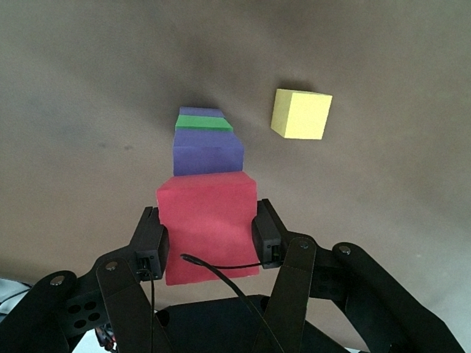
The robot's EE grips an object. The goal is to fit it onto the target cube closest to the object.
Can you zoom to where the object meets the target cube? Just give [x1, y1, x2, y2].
[70, 100, 310, 340]
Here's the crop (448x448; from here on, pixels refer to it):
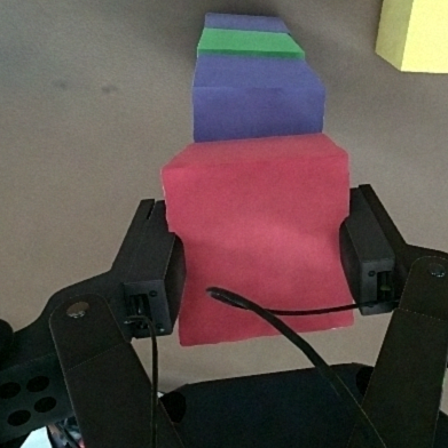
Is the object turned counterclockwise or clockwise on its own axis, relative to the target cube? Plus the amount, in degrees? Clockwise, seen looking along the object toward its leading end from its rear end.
5° counterclockwise
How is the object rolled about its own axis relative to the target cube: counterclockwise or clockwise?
counterclockwise
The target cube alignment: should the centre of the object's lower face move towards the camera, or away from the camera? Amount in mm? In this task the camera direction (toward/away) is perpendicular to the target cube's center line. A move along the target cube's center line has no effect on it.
21 mm towards
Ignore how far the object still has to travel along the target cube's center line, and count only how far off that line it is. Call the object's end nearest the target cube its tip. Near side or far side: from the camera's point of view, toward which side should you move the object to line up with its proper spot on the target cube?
Near side
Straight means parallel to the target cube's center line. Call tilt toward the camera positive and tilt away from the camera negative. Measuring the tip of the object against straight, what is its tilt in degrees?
-17°
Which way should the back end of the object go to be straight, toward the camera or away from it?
Away from the camera, by 17°.
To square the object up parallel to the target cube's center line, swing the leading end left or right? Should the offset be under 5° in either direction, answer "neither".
neither
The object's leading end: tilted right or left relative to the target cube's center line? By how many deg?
2° right
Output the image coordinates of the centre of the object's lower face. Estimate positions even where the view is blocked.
(261, 199)
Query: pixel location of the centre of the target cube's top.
(258, 148)
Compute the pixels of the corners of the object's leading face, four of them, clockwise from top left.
(189, 141), (323, 132), (328, 253), (201, 266)
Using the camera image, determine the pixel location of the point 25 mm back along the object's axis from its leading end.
(262, 218)
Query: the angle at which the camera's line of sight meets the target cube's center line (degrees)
27
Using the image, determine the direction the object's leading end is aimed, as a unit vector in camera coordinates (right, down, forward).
[-0.12, -0.16, 0.98]
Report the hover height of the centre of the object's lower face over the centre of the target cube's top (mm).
10
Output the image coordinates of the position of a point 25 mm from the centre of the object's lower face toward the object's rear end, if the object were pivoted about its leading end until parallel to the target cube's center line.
(267, 233)
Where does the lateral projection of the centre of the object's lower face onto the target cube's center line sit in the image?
(260, 159)
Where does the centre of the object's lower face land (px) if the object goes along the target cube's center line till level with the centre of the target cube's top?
(259, 188)
